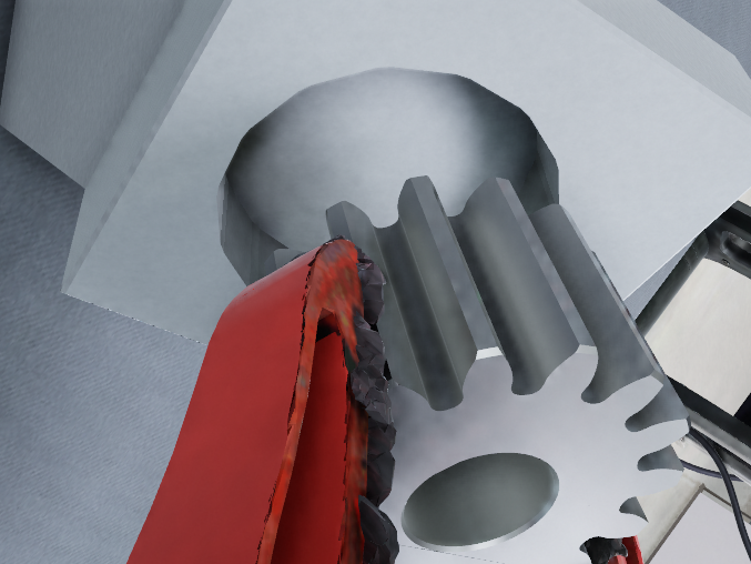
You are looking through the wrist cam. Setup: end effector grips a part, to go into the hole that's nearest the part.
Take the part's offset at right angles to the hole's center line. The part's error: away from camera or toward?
Toward the camera.
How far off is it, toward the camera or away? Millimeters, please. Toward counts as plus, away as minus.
+1 mm
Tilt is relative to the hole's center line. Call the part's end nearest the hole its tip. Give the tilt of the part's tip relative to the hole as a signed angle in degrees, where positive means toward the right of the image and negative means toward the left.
-7°
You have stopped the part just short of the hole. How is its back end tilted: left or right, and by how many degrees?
Right, 7°
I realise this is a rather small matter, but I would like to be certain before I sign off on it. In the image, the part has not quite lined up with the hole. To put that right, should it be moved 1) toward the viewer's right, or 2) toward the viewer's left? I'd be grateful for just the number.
2
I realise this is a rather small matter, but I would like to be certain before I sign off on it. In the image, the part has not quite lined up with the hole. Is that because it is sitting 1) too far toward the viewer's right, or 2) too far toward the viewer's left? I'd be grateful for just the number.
1
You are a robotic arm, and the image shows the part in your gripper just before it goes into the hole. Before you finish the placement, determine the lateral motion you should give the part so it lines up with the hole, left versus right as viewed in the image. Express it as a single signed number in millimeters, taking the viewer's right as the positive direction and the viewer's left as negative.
-2 mm
